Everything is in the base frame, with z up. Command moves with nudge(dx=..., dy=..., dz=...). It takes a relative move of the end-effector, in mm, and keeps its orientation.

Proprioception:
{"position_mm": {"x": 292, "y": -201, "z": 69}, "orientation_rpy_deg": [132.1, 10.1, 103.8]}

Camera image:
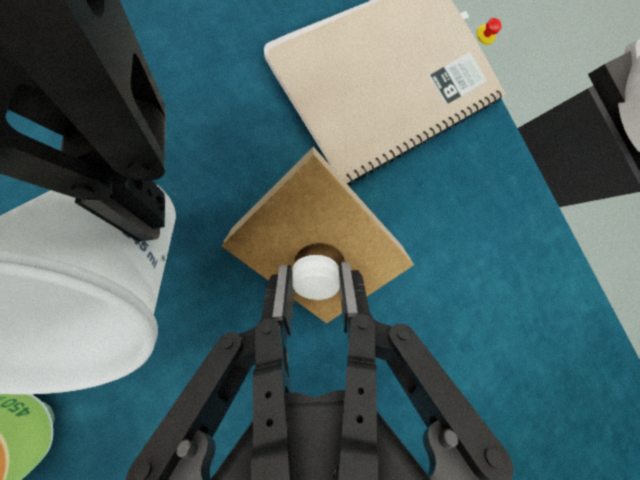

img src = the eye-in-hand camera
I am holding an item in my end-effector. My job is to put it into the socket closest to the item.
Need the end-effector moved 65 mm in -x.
nudge(dx=-65, dy=0, dz=0)
